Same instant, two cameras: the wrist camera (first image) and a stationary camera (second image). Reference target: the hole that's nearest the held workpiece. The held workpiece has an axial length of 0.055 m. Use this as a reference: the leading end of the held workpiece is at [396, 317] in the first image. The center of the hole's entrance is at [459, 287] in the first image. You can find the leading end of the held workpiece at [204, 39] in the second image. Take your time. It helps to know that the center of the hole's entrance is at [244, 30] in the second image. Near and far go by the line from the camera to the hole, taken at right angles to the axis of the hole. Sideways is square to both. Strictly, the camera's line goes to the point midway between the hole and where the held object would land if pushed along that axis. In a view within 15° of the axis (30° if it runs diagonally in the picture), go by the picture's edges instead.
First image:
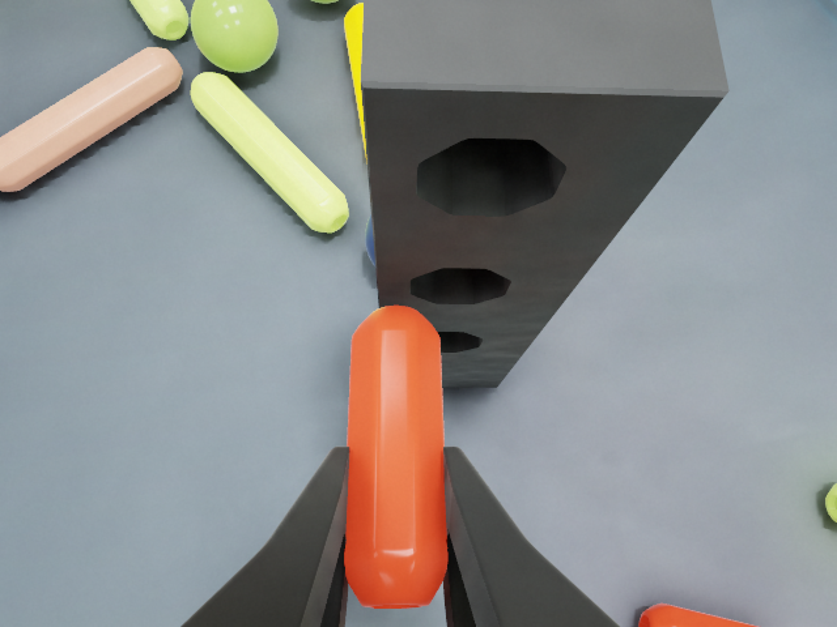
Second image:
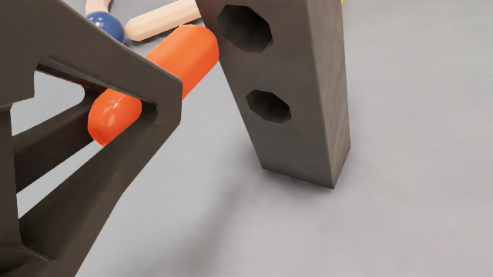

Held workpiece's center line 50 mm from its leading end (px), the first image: [395, 576]
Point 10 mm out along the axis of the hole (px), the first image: [460, 332]
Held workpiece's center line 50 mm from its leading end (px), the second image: [113, 128]
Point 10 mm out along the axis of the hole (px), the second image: [232, 49]
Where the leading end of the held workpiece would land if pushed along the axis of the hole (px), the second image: [213, 27]
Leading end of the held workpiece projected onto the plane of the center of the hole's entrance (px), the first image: [396, 287]
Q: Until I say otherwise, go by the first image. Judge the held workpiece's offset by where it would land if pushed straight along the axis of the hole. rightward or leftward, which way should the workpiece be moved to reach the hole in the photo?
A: rightward
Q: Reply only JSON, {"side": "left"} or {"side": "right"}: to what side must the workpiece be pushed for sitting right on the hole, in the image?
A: {"side": "right"}
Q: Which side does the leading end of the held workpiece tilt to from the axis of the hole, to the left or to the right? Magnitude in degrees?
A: Left, 1.3°
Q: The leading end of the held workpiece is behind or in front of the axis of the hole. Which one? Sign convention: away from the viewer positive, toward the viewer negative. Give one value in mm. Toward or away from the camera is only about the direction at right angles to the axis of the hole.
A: -0.3
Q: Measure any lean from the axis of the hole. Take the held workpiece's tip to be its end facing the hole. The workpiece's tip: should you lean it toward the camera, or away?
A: toward
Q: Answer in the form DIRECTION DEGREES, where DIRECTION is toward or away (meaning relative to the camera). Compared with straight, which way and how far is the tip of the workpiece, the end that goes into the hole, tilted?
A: away 11.1
